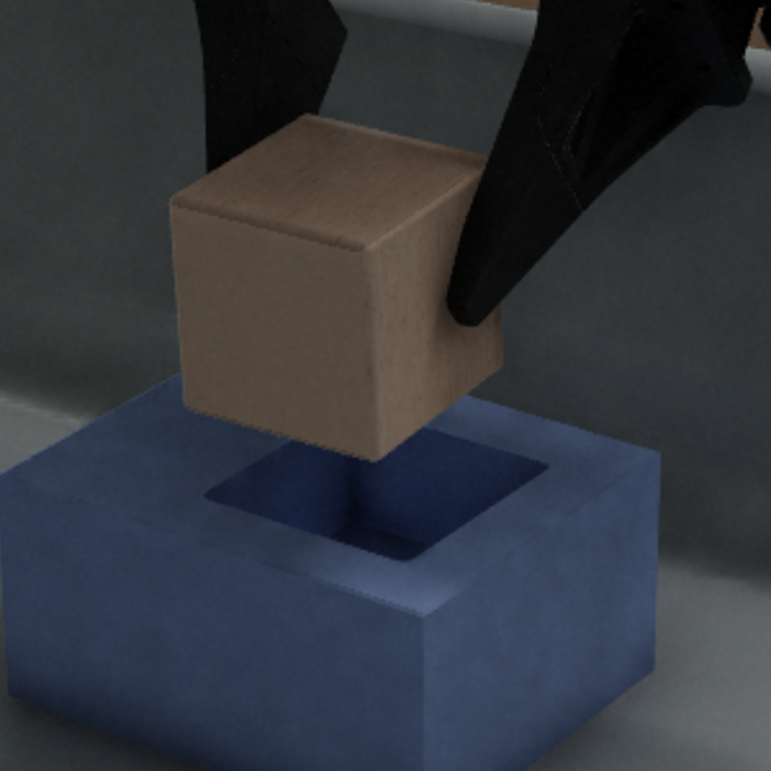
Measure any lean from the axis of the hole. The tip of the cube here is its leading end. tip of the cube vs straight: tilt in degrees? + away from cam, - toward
+2°
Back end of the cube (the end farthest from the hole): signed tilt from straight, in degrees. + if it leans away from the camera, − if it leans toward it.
-2°
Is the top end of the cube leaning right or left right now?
Left
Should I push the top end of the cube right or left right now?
Right
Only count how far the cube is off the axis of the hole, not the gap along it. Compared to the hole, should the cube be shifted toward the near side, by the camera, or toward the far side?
Toward the far side, 11.8 mm.
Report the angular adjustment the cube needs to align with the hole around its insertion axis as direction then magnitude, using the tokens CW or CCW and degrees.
CW 2
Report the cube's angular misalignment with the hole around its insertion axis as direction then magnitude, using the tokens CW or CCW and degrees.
CCW 2
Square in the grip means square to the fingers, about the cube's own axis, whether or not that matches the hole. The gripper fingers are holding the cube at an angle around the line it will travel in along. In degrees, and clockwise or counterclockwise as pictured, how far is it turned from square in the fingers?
10 degrees, clockwise
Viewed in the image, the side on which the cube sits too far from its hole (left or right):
Left
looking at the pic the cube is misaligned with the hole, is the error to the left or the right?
to the left
